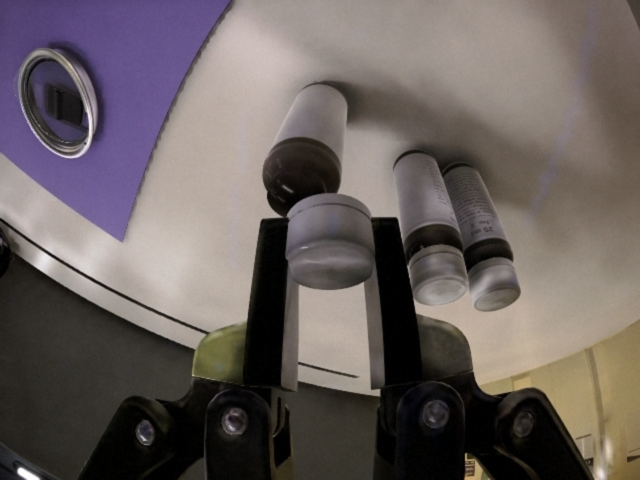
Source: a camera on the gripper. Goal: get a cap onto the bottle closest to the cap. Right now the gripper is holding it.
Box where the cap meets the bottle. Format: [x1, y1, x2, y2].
[240, 150, 440, 350]
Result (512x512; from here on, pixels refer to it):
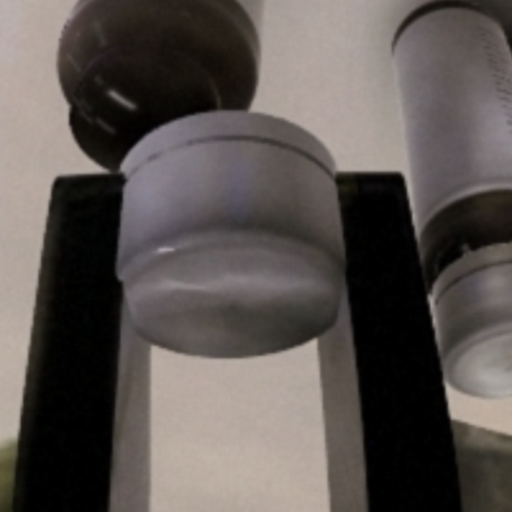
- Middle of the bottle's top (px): (141, 129)
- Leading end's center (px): (228, 187)
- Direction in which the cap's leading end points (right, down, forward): [-0.01, -0.80, 0.60]
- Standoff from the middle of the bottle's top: 0.9 cm
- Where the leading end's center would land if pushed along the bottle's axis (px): (235, 129)
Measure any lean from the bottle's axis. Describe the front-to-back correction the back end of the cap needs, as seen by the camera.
Leaning toward the camera
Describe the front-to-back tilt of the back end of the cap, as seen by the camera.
Leaning away from the camera
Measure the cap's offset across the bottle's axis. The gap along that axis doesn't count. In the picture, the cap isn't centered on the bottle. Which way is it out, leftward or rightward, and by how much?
Rightward, 10 mm
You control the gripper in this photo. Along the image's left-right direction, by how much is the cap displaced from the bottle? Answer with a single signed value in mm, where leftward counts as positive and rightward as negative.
-10 mm
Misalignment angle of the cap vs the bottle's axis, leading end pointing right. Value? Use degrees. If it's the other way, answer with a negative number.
-7
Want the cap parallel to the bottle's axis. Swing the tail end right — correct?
No
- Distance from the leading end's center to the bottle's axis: 1.0 cm
